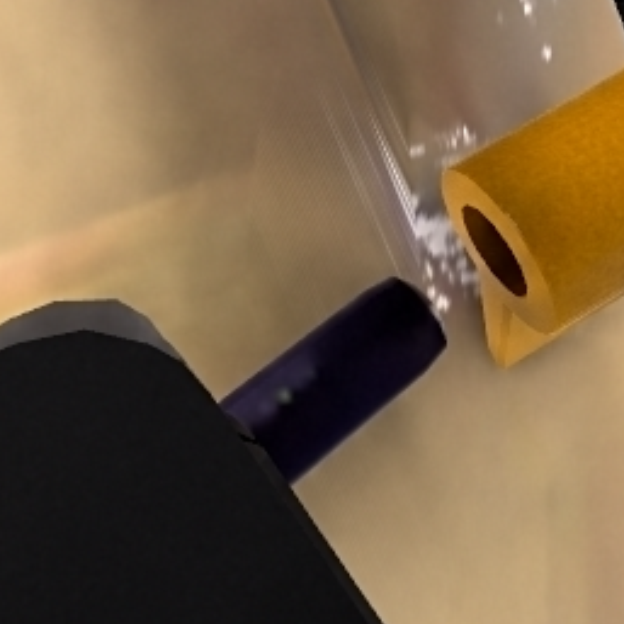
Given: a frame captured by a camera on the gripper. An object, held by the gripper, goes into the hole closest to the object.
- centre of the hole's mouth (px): (492, 250)
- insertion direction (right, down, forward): [0.87, -0.48, 0.10]
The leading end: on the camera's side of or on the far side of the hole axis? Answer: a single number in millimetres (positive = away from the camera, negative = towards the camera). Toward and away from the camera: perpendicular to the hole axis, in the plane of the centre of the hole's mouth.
1.4
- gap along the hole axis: 20.0 mm
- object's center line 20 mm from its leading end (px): (356, 359)
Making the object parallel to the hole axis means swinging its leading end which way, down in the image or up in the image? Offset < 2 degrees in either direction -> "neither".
down
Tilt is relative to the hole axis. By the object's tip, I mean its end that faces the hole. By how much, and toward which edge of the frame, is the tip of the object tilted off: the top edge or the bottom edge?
7° toward the top edge
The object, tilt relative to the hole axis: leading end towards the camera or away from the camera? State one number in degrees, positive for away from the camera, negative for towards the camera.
8
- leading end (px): (425, 306)
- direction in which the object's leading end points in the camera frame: [0.81, -0.53, 0.27]
